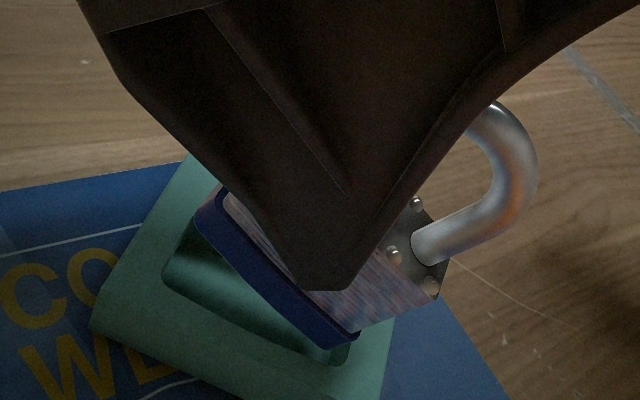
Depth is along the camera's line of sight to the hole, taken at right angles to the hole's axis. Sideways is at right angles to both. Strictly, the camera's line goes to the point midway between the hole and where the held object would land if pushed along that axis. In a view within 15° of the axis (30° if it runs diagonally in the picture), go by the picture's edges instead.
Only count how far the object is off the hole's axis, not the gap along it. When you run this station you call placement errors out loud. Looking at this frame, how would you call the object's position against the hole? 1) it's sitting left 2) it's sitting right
1
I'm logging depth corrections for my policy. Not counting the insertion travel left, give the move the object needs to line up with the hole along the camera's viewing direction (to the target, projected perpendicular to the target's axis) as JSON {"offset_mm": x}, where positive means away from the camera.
{"offset_mm": -1.1}
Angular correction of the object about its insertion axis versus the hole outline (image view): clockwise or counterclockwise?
counterclockwise
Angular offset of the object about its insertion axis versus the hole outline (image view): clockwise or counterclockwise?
clockwise
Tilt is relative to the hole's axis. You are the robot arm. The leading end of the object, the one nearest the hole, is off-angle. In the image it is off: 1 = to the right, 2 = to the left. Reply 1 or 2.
2
